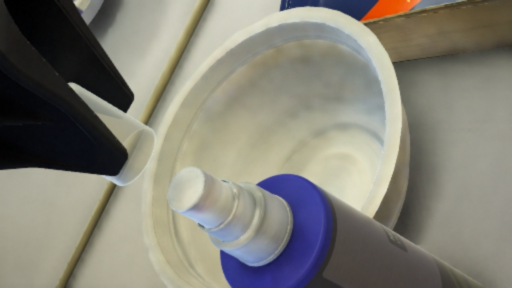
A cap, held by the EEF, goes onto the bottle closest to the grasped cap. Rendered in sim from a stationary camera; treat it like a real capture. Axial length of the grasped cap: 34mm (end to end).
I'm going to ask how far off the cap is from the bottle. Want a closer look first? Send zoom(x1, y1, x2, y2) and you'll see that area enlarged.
zoom(100, 80, 260, 240)
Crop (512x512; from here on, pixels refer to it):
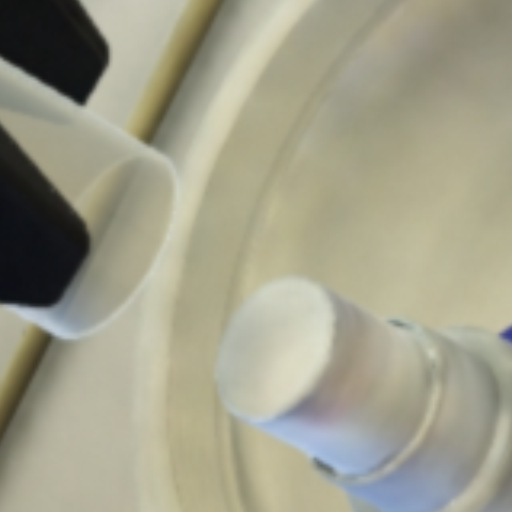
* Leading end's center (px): (109, 244)
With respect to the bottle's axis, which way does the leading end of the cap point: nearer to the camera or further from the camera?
Nearer
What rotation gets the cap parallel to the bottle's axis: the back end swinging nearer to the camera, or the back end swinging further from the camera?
Nearer
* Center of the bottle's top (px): (271, 345)
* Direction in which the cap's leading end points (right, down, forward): [0.71, 0.45, 0.55]
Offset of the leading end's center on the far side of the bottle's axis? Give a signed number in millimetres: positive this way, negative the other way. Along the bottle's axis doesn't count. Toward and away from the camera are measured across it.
-1.7
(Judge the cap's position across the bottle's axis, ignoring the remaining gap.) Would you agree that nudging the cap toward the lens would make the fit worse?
Yes
